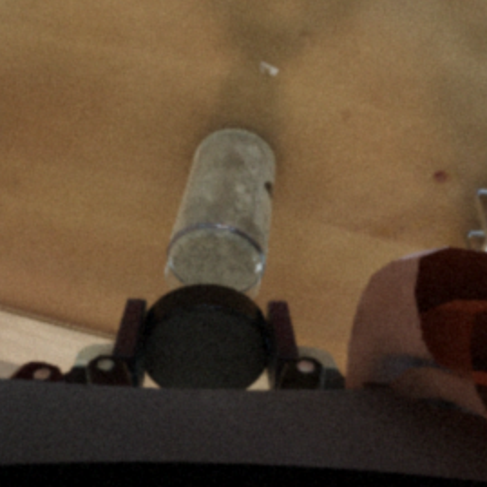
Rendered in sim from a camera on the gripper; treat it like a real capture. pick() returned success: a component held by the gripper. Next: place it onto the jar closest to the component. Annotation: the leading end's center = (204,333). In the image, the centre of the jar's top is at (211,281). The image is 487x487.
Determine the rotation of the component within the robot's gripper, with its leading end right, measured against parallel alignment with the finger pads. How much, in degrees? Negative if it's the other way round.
-1

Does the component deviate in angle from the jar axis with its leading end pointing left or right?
Left

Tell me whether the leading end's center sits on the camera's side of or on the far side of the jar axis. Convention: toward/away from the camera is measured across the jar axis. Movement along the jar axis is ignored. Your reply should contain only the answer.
Camera's side

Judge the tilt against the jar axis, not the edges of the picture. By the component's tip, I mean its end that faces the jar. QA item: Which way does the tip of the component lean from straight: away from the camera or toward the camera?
The tip leans 13° away from the camera.

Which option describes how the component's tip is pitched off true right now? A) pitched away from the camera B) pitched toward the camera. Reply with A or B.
A

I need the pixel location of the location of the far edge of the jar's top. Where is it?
(206,311)

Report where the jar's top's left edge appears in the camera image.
(164,271)

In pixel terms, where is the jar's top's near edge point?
(218,247)

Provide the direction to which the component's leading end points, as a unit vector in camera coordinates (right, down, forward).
[-0.02, -0.49, 0.87]

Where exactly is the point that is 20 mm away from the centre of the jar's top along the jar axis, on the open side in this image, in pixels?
(204,317)

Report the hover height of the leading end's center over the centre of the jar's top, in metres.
0.0376 m

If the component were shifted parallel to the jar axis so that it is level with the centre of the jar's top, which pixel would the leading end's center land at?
(219,260)

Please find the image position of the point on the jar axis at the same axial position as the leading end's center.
(197,353)
